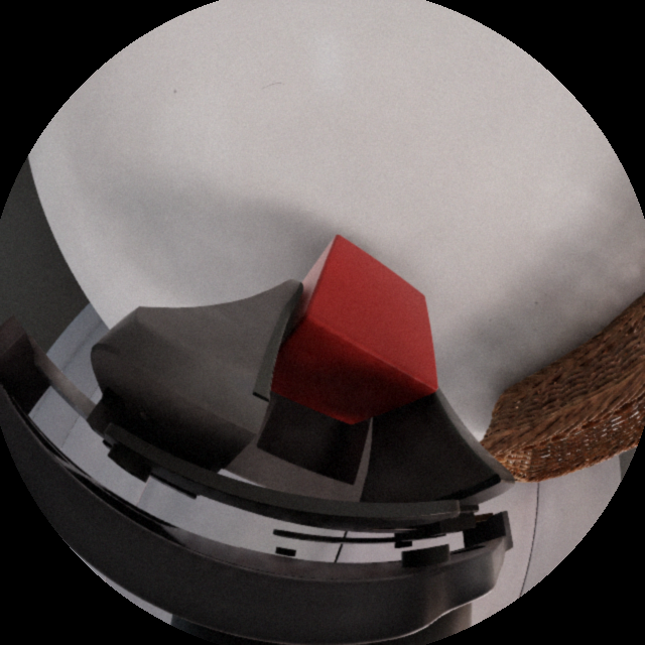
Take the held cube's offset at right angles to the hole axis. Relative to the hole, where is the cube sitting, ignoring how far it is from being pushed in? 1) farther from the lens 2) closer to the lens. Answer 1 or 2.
1
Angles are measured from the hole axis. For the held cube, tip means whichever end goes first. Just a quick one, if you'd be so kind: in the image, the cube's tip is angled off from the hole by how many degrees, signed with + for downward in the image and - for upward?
+3°
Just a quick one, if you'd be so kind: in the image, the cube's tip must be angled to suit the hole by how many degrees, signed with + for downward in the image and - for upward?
-3°
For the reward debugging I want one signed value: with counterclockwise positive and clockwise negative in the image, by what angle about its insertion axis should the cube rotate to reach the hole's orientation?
-4°
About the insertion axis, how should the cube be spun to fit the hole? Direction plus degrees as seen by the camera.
CW 4°
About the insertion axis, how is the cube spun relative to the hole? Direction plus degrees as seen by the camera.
CCW 4°
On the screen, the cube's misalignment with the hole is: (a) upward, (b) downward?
(a) upward
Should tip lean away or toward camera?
away
